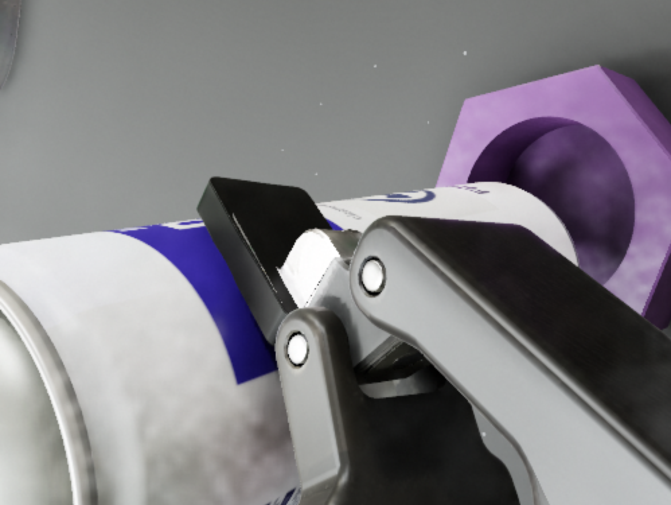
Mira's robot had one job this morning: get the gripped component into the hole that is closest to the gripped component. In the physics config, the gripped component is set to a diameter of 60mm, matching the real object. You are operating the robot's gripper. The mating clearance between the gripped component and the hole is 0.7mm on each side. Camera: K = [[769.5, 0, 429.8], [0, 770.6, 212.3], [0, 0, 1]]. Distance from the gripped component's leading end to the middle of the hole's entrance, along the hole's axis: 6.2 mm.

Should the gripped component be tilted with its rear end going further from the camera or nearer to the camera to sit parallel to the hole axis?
Further
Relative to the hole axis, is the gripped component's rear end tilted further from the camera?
No
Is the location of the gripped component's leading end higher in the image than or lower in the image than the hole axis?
Lower
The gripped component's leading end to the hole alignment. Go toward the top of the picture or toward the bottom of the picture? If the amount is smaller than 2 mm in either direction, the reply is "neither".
Up
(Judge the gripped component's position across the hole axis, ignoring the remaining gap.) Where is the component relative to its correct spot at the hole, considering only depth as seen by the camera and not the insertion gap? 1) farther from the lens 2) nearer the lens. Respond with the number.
1
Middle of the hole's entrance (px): (542, 211)
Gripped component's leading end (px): (497, 272)
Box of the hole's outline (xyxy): [463, 116, 634, 306]
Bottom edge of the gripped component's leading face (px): (507, 359)
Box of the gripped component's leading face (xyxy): [423, 184, 581, 359]
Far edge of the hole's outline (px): (462, 218)
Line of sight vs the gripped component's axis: 29 deg
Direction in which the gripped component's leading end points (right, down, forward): [0.53, -0.10, 0.84]
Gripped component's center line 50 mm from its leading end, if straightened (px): (407, 283)
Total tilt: 6 deg
